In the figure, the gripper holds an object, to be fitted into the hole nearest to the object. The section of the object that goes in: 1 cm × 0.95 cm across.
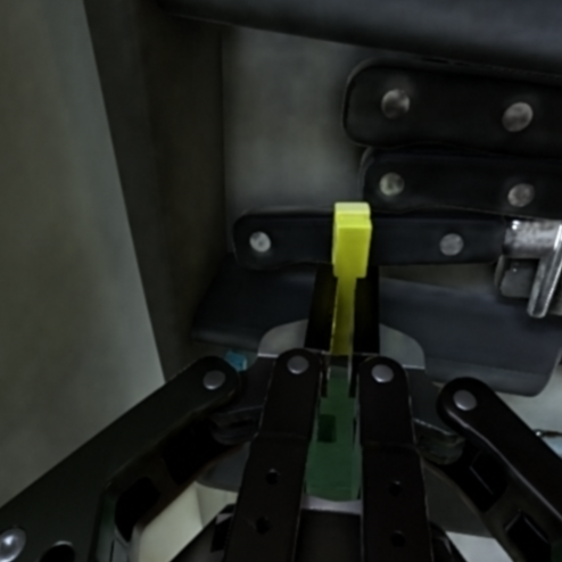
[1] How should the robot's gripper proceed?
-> Swing the object's back end 6° to the right and 4° away from the viewer, pivoting on its leading end. Roll it 4° clockwise, as seen from its back end. Then guide it straight in.
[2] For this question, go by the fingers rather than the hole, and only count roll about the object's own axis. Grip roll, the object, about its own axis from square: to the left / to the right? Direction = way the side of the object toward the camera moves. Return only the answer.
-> right
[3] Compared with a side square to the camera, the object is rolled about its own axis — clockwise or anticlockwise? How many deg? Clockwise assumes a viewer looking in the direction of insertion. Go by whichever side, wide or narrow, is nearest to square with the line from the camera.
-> anticlockwise, 8°
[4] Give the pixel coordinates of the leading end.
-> (342, 345)
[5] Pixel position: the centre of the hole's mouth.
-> (320, 427)
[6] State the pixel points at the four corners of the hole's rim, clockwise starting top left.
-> (306, 412), (336, 415), (336, 443), (304, 440)
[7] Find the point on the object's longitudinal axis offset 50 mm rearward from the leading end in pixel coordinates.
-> (352, 234)
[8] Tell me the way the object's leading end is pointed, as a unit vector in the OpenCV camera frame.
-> [-0.02, 0.65, 0.76]
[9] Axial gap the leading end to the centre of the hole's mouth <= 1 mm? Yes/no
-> no
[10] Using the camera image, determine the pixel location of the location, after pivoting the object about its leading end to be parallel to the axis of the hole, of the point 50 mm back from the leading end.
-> (371, 231)
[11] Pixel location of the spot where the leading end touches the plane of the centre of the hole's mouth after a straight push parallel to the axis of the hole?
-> (320, 428)
